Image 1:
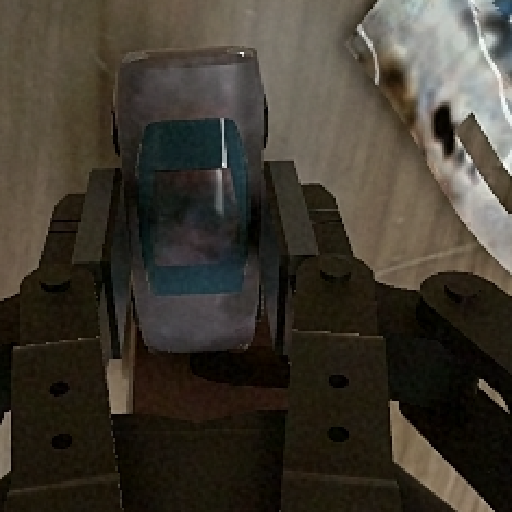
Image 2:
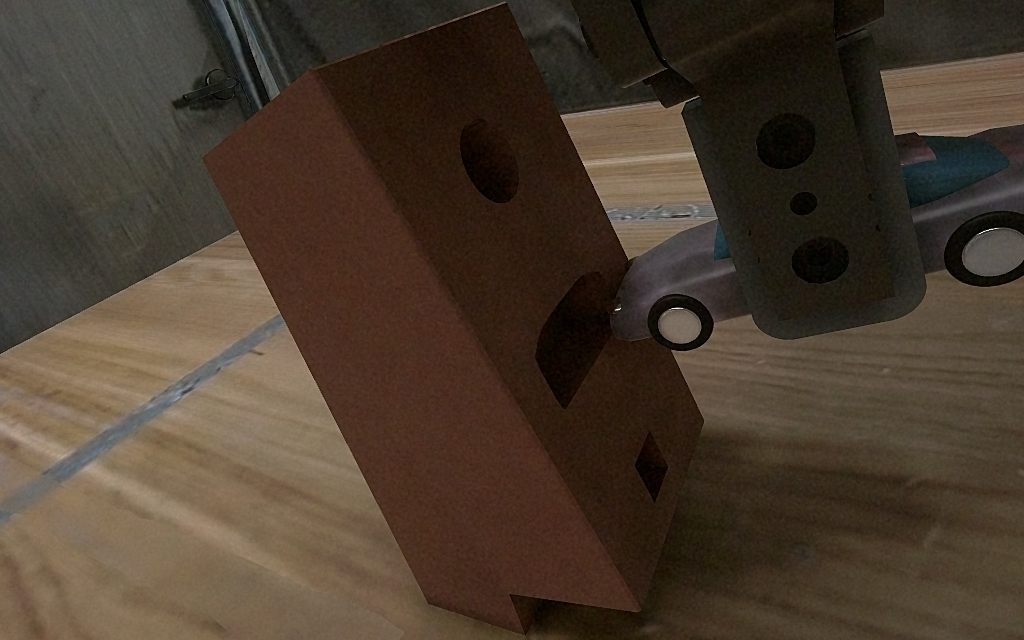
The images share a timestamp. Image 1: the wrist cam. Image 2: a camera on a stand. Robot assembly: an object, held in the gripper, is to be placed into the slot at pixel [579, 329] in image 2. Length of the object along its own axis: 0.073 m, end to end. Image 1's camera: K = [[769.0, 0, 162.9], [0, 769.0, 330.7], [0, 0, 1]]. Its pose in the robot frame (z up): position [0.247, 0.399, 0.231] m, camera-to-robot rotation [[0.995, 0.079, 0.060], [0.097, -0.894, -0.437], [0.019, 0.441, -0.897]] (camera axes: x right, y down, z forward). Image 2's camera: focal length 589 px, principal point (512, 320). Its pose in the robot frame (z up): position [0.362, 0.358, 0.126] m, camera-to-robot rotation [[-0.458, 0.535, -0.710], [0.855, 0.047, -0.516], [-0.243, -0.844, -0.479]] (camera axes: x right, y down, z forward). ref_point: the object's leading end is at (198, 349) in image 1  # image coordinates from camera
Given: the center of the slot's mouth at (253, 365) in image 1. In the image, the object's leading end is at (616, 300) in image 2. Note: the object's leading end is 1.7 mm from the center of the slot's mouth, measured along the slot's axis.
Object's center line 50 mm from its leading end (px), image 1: (191, 160)
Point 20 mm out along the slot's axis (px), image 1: (269, 301)
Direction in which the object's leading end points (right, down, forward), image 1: [0.06, 0.76, 0.64]
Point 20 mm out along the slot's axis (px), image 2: (681, 308)
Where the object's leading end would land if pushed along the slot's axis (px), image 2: (609, 302)
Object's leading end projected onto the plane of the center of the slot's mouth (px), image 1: (197, 354)

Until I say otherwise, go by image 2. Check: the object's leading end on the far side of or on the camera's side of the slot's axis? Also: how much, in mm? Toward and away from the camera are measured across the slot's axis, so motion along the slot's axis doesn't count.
Far side, 13.0 mm

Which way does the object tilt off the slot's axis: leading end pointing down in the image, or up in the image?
Down

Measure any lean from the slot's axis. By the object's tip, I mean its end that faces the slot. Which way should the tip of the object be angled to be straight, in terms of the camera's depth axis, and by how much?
Away from the camera, 9°

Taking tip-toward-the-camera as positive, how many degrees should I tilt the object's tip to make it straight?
-9 degrees
